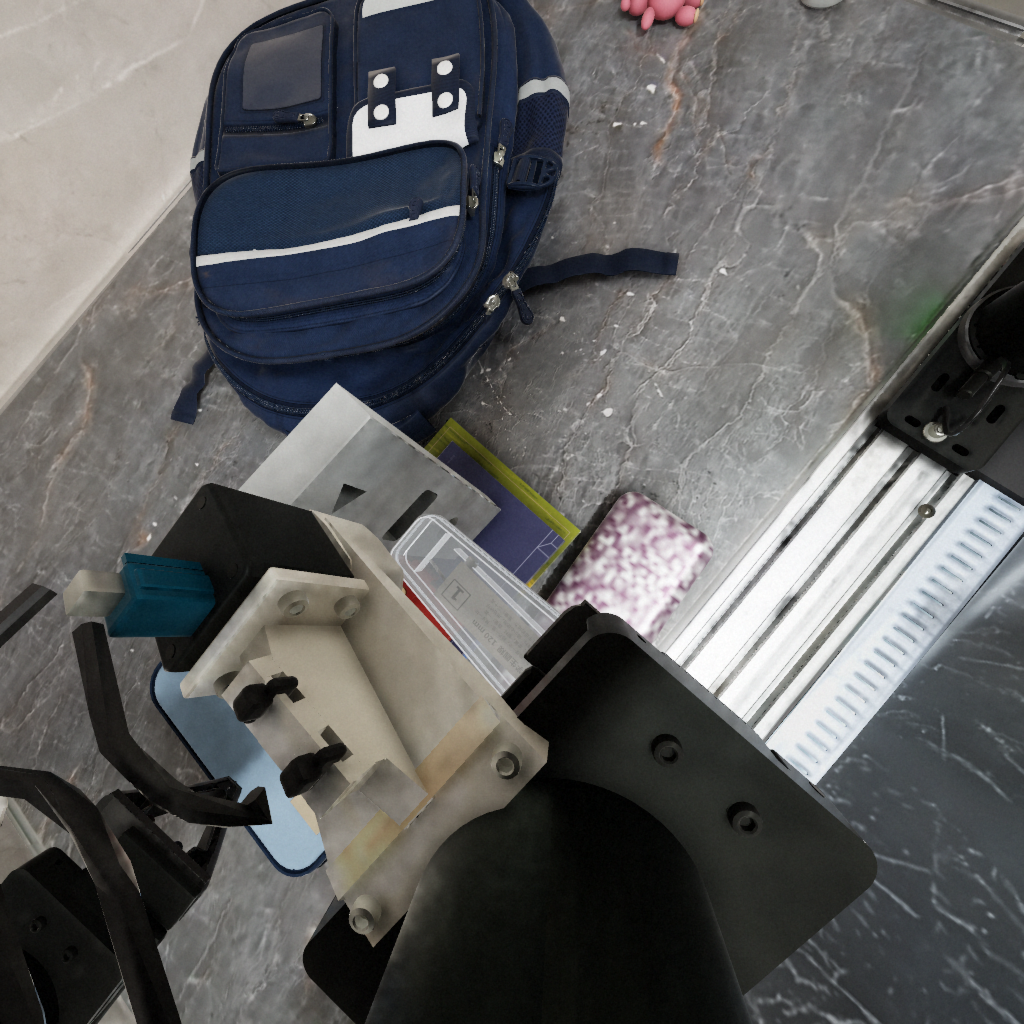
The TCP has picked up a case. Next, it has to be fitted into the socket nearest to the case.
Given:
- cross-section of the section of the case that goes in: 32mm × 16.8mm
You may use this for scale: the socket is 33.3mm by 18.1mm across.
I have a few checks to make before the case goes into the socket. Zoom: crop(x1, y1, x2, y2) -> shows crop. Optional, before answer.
crop(300, 420, 540, 660)
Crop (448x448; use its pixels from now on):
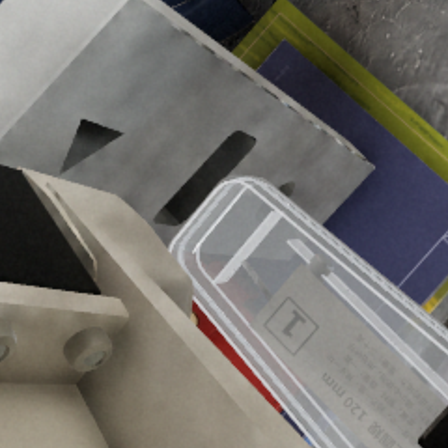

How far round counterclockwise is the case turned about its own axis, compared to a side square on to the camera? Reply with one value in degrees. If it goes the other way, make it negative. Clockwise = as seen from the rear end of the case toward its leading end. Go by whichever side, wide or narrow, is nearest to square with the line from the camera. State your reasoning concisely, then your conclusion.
Across its leading end, its midline runs from (174, 249) to (237, 172)
Square to the camera, that would run from (166, 248) to (243, 175)
So it's rolled about 19° counterclockwise
=> 19

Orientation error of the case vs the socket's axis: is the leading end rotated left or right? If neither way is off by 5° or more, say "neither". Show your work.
Leading end at (205, 211)
50 mm back along its center line: (345, 351)
If it were straight, that would be at (343, 353)
The difference has a component of 3.4 px right
At about 4.28 px/mm, that's 3.4 / 4.28 = 0.8 mm
Its rear end leans asin(0.8 / 50) = 1° that way, so its leading end points left
=> neither

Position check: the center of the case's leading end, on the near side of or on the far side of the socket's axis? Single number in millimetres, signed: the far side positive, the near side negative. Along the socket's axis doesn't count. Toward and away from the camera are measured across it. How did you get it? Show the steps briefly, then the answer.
Leading end at (205, 211), socket at (206, 179)
Gap along the axis ≈ 10.7 mm
Pushed straight in, it lands at (178, 182)
Its miss has a component of 16.7 px to the near side
Scale that way ≈ 1.48 px/mm
Offset = 16.7 / 1.48 = 11.3 mm
=> -11.3

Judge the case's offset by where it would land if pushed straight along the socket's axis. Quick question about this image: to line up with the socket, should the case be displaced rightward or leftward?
It should be displaced rightward.

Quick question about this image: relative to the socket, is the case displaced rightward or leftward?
It's displaced leftward.

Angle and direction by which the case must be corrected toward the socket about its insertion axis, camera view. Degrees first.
7° clockwise

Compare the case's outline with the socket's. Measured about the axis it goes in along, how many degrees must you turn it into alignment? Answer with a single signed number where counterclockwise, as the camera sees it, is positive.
-7 degrees
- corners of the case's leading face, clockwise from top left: (223, 170), (251, 173), (189, 248), (157, 250)
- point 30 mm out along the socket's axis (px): (281, 256)
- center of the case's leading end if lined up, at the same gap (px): (232, 206)
